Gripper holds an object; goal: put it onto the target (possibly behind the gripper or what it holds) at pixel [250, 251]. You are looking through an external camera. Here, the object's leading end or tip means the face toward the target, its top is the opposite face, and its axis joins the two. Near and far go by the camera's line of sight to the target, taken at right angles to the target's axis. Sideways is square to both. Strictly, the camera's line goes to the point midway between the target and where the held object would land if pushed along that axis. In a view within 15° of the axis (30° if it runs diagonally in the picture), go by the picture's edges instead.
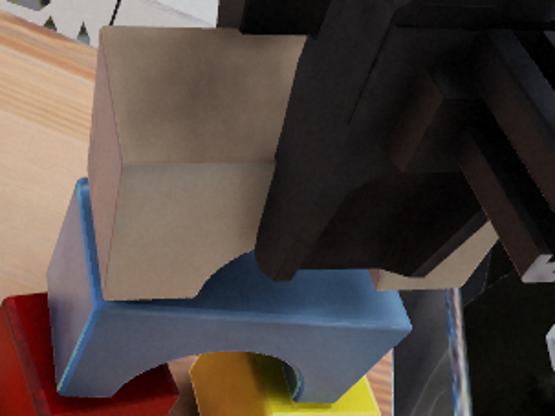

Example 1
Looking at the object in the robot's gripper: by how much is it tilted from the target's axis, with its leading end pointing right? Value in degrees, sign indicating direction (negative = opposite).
9
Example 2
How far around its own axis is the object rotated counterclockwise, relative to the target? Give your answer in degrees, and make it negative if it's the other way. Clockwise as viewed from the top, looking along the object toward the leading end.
-1
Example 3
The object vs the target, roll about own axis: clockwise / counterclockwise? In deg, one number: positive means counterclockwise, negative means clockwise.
-1
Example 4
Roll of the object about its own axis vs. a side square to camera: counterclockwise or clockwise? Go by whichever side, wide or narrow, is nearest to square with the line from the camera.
Counterclockwise
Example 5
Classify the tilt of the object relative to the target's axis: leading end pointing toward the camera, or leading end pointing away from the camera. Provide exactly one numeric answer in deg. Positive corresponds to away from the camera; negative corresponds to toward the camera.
6
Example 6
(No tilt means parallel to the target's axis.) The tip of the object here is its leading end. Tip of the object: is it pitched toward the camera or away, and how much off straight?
Away, 6°
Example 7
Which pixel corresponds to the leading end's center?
(269, 228)
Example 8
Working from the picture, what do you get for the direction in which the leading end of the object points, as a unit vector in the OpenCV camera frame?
[-0.11, 0.59, 0.80]
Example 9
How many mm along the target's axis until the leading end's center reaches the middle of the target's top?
6.8 mm
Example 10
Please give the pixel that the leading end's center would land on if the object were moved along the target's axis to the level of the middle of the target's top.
(253, 252)
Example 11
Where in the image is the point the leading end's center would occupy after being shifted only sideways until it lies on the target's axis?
(266, 227)
